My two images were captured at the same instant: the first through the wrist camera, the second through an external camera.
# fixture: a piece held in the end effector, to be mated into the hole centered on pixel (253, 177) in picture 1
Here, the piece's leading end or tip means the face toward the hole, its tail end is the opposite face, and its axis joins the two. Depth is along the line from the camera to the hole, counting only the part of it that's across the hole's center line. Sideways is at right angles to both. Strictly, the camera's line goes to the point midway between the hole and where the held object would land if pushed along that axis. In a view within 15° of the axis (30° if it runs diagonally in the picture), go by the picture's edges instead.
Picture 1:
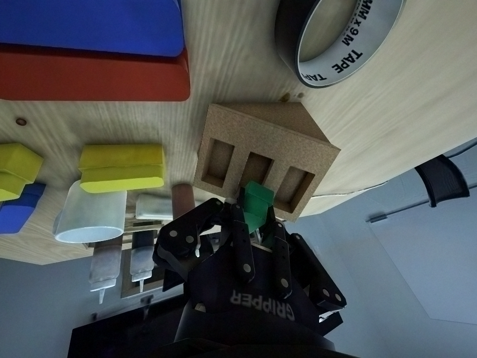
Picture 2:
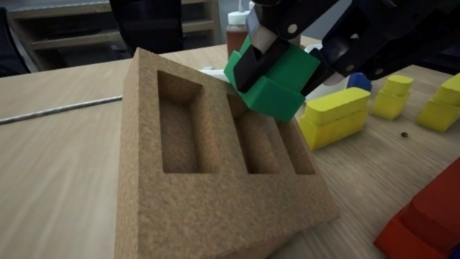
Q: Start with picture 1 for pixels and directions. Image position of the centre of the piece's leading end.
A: (250, 198)
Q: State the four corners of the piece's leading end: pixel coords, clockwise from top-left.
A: (250, 179), (274, 191), (250, 213), (230, 204)
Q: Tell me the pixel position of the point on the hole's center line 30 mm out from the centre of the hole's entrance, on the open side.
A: (251, 188)
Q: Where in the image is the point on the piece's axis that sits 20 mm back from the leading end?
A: (247, 211)
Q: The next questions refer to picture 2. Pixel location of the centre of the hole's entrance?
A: (252, 132)
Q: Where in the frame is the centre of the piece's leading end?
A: (251, 94)
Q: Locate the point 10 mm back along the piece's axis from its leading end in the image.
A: (259, 82)
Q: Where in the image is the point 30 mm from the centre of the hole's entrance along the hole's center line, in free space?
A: (284, 108)
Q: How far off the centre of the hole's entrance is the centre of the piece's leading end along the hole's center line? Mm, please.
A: 14.2 mm
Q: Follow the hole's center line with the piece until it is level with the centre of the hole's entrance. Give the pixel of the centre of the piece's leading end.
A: (239, 105)
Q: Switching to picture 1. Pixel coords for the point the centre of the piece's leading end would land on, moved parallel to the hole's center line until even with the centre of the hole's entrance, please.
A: (251, 193)
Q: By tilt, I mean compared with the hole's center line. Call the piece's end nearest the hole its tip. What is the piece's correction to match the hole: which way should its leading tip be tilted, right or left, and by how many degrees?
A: Left, 2 degrees
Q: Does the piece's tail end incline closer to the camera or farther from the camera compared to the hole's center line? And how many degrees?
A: 22° farther
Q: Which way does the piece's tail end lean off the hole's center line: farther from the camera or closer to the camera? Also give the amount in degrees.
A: 22° farther
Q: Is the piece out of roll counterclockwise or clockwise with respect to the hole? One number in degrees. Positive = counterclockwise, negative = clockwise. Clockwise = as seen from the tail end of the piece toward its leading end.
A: -11
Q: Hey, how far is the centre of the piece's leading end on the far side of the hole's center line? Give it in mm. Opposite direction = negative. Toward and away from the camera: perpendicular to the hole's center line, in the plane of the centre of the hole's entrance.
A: 23.1
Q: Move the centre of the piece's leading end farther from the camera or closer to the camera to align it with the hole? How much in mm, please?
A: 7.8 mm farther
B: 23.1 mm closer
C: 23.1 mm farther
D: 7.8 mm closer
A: B
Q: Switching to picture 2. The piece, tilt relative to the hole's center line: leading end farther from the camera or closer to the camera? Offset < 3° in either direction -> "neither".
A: Closer
